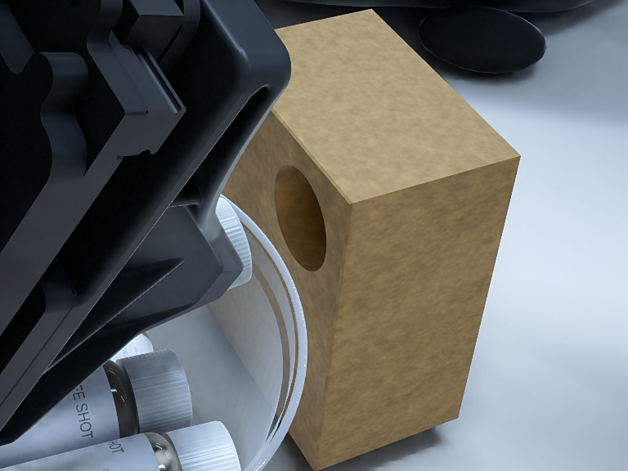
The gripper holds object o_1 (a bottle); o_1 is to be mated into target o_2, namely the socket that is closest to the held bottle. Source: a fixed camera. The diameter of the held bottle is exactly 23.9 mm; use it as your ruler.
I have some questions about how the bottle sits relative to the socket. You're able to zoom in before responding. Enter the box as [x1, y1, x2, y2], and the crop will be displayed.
[190, 140, 380, 330]
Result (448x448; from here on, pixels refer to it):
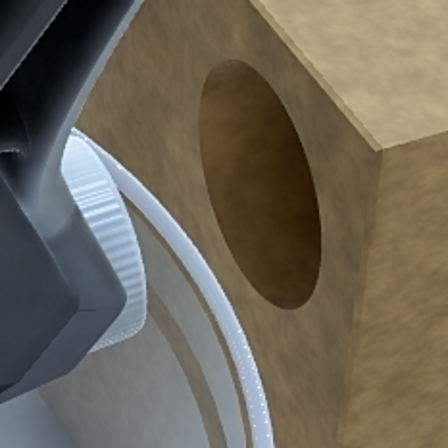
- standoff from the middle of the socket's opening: 16.6 mm
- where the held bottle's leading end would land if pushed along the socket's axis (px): (253, 191)
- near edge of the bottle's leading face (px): (135, 225)
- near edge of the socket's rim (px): (310, 170)
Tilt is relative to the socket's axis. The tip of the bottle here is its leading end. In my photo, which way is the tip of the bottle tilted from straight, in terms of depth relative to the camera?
Toward the camera
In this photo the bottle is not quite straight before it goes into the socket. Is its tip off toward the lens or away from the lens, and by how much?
Toward the lens, 4°
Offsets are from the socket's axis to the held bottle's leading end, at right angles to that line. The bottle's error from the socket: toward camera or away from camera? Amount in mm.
Away from camera, 1.7 mm.
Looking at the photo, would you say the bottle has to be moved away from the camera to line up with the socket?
No
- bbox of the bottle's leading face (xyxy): [61, 132, 150, 333]
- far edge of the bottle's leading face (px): (76, 240)
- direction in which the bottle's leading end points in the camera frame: [0.89, -0.31, 0.34]
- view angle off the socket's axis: 66°
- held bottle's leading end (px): (105, 233)
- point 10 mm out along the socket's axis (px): (169, 210)
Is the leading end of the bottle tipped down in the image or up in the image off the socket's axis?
up
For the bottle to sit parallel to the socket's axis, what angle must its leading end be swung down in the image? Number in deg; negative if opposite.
3
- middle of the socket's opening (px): (258, 185)
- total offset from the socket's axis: 1.7 mm
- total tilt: 5°
